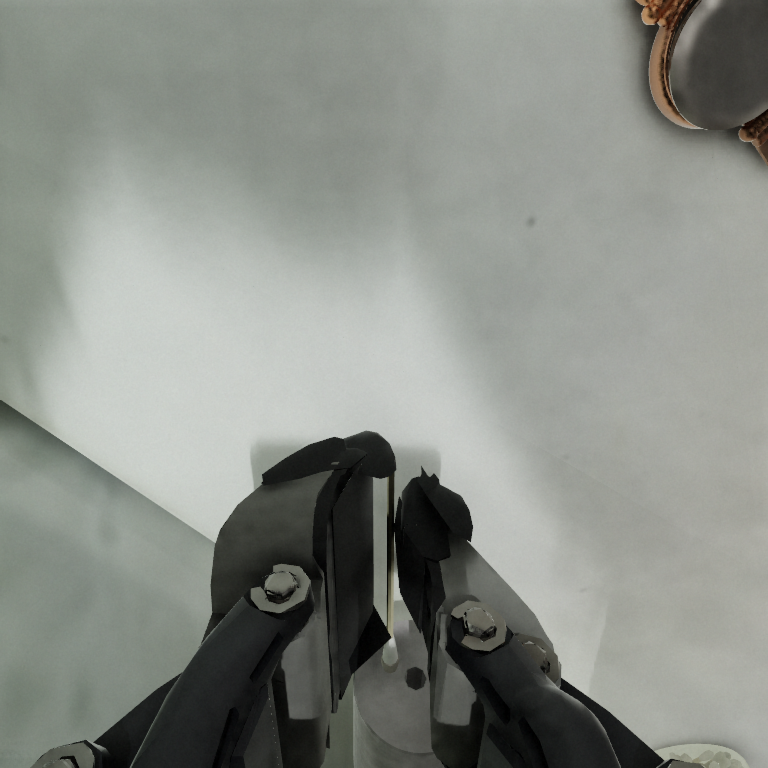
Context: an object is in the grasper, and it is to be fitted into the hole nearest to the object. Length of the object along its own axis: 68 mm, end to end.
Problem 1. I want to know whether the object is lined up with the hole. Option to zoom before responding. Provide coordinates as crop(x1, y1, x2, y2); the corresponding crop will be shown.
crop(350, 590, 470, 710)
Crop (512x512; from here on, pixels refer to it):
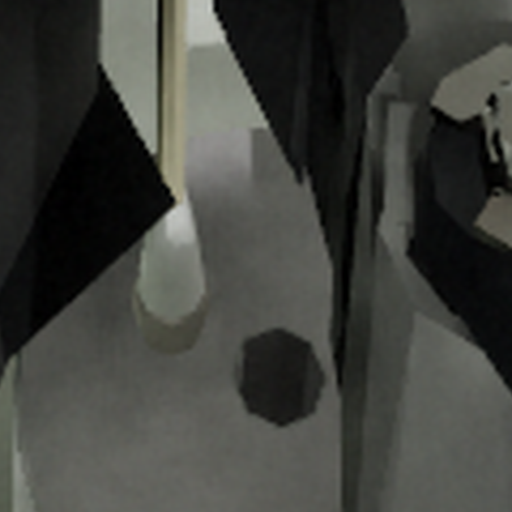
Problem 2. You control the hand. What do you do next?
Tilt the object's tail end 4 degrees right and 14 degrees to the near side, pivoting on its leading end. Move the object 8.2 mm right and 1.6 mm to the far side. Then push it straight in.
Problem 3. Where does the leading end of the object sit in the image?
(170, 343)
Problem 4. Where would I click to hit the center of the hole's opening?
(279, 376)
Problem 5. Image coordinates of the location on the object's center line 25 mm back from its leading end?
(172, 53)
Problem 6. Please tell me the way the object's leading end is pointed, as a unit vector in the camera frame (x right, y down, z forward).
[0.00, 0.97, 0.24]
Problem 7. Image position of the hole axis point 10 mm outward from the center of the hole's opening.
(288, 298)
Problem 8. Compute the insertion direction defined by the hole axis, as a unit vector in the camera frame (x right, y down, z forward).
[-0.03, 0.88, 0.47]
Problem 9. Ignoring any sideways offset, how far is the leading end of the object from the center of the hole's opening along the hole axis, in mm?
4.9 mm
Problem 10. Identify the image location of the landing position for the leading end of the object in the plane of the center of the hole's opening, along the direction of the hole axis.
(168, 380)
